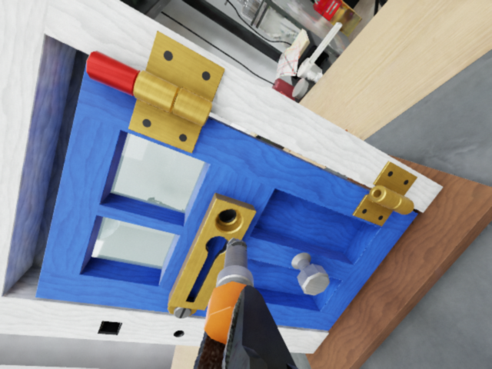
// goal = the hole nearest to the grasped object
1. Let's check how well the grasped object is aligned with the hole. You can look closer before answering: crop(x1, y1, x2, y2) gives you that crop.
crop(170, 180, 290, 300)
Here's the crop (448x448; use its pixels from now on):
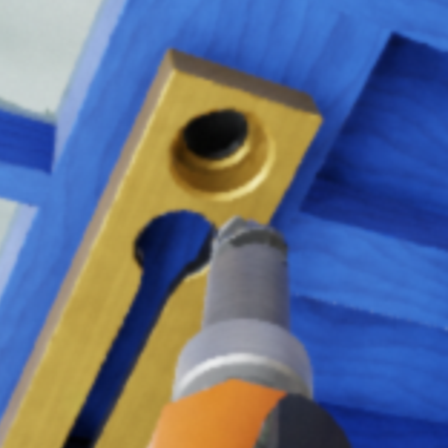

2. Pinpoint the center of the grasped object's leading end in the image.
(251, 224)

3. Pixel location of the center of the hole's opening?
(221, 154)

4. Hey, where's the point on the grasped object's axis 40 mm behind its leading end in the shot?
(241, 427)

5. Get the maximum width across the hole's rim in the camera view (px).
98 px

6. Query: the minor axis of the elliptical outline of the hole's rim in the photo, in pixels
82 px

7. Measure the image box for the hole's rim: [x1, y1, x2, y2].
[173, 111, 269, 195]

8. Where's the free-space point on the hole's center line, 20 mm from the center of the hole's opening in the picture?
(239, 221)

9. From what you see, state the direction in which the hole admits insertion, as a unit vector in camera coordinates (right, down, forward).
[-0.21, -0.38, 0.90]

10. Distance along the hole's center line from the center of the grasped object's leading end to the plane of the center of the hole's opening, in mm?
18.4 mm

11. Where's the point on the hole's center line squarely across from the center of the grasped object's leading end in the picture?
(238, 214)

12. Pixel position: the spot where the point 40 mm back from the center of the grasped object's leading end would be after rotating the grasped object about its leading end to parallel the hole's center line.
(311, 432)

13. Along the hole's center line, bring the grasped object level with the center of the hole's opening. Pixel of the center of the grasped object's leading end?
(233, 163)

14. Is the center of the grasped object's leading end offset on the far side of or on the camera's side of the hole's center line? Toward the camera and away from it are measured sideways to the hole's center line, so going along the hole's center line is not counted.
Far side

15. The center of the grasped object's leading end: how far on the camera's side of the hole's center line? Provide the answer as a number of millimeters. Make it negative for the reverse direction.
-2.6

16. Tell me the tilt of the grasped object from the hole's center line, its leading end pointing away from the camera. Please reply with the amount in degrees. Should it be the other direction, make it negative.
5

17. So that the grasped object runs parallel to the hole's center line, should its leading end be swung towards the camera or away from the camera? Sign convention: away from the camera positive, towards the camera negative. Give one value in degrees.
-5
